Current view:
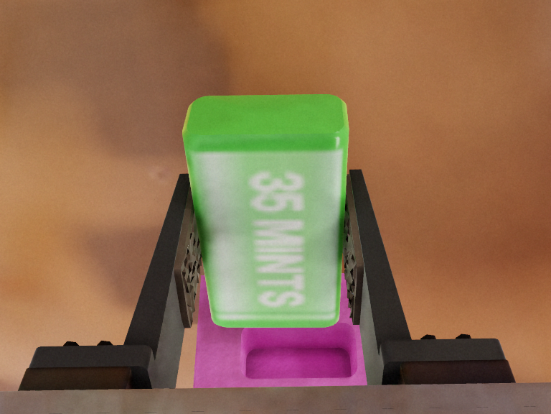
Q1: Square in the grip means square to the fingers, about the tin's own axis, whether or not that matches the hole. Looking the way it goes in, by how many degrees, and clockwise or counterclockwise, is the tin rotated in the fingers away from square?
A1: It's rotated 2° clockwise away from square.
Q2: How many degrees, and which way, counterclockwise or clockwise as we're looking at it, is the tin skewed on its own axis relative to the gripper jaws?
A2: 2 degrees clockwise
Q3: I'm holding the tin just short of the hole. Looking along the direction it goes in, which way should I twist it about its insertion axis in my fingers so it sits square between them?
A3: Counterclockwise
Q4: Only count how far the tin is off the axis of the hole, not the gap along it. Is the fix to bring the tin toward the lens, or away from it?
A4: Toward the lens, 4.5 mm.
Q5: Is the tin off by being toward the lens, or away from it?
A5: Away from the lens, 4.5 mm.
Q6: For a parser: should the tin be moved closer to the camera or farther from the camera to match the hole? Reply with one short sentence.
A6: It should be moved closer to the camera.
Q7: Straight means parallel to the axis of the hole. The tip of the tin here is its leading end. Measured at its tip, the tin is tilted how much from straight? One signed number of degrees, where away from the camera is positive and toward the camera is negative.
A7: -16°
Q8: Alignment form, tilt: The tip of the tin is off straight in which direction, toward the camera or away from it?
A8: The tip is off straight by 16° toward the camera.
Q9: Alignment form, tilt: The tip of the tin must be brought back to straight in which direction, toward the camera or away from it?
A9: The tip must be brought back 16° away from the camera.
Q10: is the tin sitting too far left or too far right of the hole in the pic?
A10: too far left
